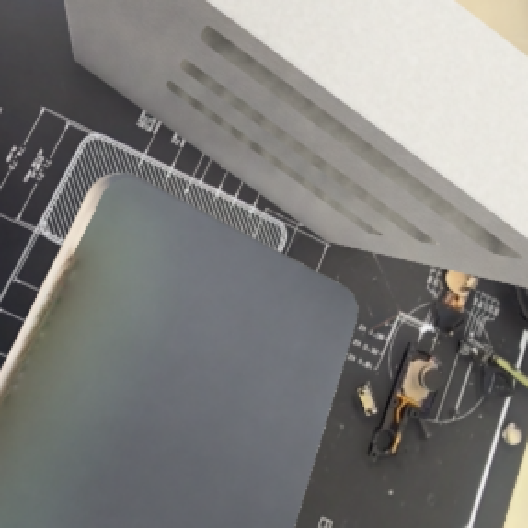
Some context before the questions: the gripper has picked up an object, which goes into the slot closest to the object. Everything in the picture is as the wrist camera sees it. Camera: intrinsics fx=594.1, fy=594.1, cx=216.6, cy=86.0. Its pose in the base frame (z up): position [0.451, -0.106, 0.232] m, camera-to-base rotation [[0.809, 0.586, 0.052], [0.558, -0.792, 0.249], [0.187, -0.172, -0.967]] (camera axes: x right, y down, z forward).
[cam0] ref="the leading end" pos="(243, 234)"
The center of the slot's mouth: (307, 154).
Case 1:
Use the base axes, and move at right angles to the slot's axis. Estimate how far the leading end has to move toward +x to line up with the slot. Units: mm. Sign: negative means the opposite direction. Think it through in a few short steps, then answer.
Move to the right ≈ 2.8 mm, along [0.97, 0.00, 0.24]
Move further from the camera ≈ 1.6 mm, along [0.24, 0.00, -0.97]
x: 2.8 × 0.97 + 1.6 × 0.24 = 3.1 mm
=> 3.1
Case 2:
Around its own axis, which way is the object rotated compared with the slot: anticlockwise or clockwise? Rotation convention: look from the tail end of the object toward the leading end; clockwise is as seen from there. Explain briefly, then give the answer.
Across its leading end, its midline runs from (118, 167) to (347, 290)
Matched to the slot, that would run from (109, 170) to (369, 294)
So it's rolled about 15° clockwise
=> Clockwise
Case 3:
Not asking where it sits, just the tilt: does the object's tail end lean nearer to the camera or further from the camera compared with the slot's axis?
Nearer
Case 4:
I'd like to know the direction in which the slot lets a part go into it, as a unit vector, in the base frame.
[0.00, 1.00, 0.00]
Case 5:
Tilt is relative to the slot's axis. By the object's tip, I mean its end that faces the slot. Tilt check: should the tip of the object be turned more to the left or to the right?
right
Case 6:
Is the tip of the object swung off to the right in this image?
No.
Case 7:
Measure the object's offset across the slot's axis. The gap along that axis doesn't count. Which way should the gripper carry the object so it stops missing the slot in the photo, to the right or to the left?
It should carry it to the right.
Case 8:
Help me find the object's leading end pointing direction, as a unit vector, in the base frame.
[-0.17, 0.98, -0.12]
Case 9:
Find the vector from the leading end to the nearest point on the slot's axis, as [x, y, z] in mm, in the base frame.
[3.1, 0.0, -0.9]
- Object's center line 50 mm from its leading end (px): (157, 453)
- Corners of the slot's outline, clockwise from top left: (184, 57), (441, 245), (418, 241), (178, 66)
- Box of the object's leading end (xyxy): [115, 167, 356, 291]
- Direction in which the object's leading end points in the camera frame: [0.38, -0.85, 0.35]
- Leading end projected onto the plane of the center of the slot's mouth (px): (298, 147)
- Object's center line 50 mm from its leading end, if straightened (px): (120, 425)
